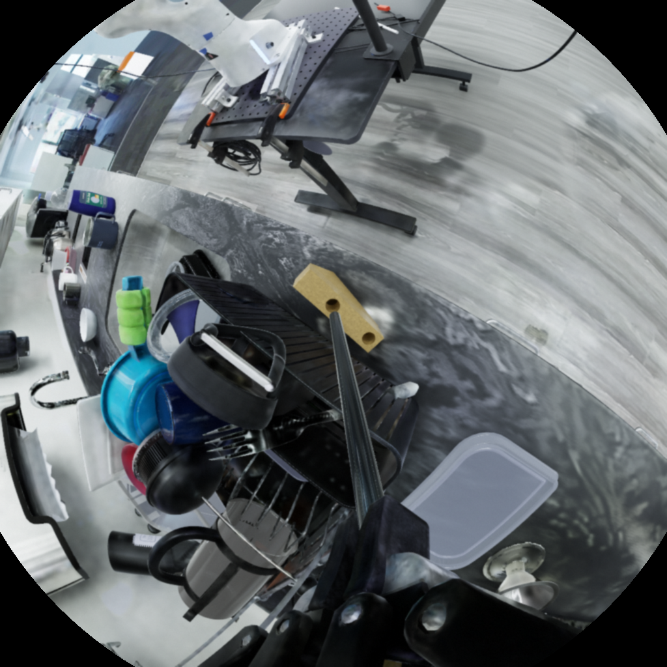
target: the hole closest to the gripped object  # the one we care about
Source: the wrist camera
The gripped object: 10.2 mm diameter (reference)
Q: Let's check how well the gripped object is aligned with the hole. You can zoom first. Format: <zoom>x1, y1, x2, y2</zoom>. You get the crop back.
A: <zoom>250, 260, 350, 360</zoom>
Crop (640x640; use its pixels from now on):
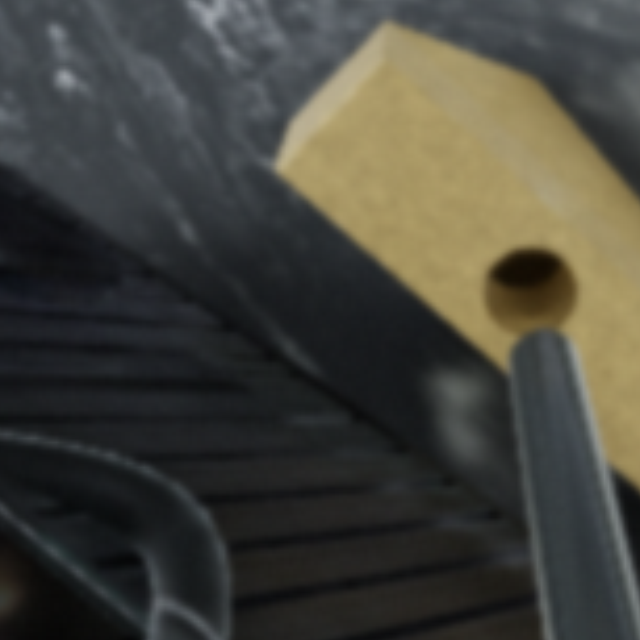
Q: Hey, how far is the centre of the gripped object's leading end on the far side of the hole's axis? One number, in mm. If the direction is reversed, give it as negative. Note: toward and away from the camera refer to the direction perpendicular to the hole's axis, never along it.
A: +6.9
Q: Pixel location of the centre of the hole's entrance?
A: [530, 292]
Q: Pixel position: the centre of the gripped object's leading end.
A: [543, 362]
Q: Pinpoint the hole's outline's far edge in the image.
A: [539, 336]
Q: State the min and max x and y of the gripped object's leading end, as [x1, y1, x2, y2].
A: [508, 328, 578, 395]
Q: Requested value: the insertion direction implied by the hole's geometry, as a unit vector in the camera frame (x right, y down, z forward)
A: [-0.06, -0.41, 0.91]
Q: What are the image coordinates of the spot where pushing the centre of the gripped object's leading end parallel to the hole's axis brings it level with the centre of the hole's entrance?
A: [538, 335]
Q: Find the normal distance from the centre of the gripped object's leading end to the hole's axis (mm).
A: 6.9
